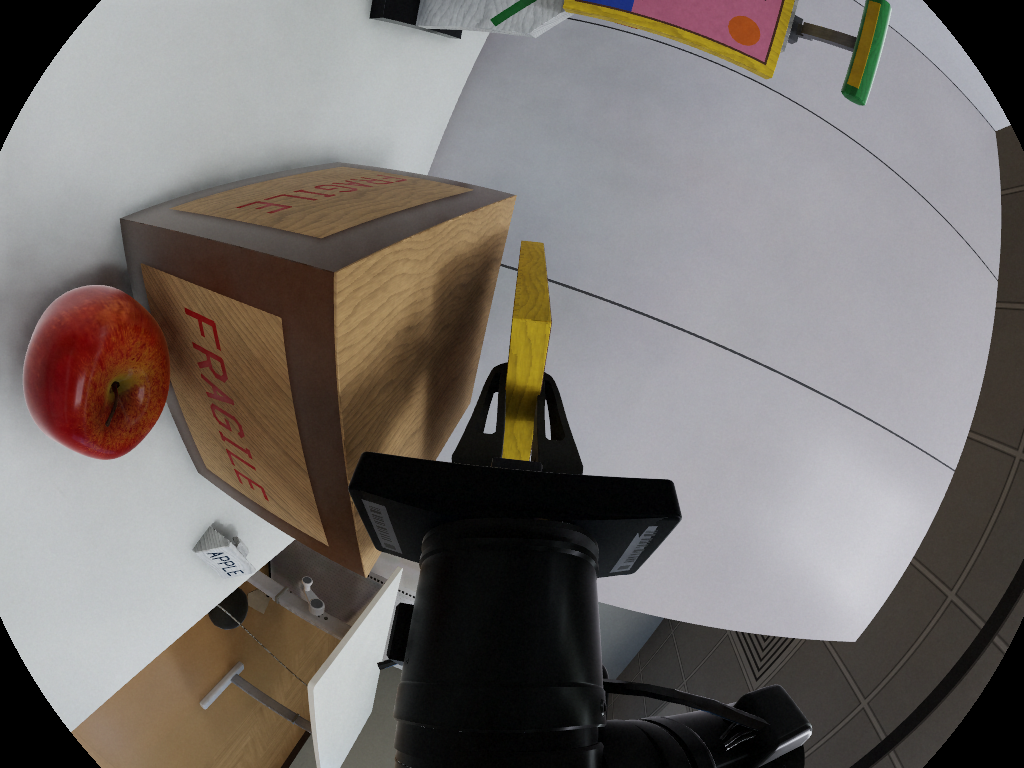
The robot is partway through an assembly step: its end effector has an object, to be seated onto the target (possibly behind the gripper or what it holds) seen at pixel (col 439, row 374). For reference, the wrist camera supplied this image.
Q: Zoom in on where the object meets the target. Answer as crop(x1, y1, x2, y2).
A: crop(100, 110, 710, 720)
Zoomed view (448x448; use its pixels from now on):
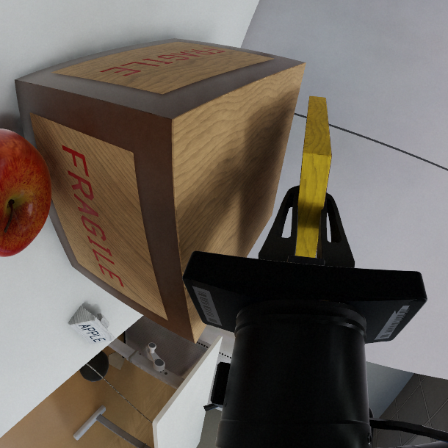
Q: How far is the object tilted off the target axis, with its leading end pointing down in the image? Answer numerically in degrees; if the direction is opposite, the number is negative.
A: 14.0
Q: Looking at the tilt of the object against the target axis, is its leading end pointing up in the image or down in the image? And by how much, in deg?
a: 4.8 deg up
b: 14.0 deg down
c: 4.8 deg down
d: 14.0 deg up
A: b
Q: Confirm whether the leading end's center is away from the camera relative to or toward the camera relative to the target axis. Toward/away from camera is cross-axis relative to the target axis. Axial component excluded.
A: away
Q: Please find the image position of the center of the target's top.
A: (249, 193)
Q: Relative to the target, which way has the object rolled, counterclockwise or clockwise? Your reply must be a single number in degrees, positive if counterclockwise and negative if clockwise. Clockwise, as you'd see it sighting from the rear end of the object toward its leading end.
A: -0.5
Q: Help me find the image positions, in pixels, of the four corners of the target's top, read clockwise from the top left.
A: (173, 119), (306, 62), (272, 215), (195, 344)
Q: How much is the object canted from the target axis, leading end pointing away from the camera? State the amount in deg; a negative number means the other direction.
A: -5.2
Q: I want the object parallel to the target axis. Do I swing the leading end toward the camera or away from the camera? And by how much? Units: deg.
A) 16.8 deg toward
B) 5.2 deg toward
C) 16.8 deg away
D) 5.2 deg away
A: D
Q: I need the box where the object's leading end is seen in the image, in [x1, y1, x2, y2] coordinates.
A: [286, 95, 309, 321]
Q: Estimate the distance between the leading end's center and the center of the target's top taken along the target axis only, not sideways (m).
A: 0.0409 m
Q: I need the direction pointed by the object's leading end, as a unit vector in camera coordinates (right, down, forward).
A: [-0.99, -0.10, -0.01]
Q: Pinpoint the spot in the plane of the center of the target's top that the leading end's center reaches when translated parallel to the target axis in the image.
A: (255, 192)
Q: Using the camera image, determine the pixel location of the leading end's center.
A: (297, 207)
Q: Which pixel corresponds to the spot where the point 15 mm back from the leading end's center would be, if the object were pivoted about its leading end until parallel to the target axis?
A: (313, 213)
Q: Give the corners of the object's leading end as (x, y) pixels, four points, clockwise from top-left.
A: (309, 95), (295, 231), (286, 321), (302, 152)
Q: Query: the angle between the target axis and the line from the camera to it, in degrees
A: 74.3 deg
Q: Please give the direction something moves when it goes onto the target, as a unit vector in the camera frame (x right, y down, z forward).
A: [-0.94, -0.33, 0.09]
